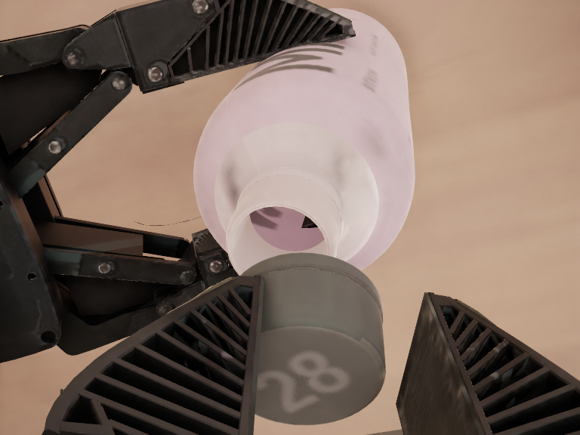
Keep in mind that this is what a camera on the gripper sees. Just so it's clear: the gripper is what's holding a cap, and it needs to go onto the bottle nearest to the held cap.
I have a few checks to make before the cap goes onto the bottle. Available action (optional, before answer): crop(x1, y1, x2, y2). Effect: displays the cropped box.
crop(180, 155, 460, 435)
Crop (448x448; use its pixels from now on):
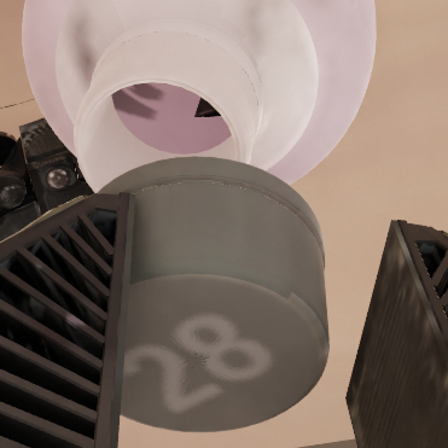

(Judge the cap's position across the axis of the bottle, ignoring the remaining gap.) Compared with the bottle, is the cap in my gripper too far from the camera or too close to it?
It's too far from the camera.

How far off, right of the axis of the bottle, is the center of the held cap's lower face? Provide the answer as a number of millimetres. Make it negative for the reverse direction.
8.3

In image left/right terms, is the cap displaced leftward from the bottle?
No

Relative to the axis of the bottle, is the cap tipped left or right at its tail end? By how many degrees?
9° right

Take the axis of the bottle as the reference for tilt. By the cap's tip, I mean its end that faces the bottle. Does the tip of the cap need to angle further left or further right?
Further right

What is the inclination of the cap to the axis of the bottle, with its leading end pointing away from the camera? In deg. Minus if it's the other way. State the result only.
-10
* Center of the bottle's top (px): (158, 152)
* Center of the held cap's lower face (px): (198, 246)
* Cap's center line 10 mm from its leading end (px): (197, 309)
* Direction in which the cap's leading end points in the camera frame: [0.03, -0.61, 0.79]
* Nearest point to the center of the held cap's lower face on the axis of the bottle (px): (135, 221)
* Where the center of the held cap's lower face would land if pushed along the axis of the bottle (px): (214, 175)
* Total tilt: 13°
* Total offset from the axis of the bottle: 8.4 mm
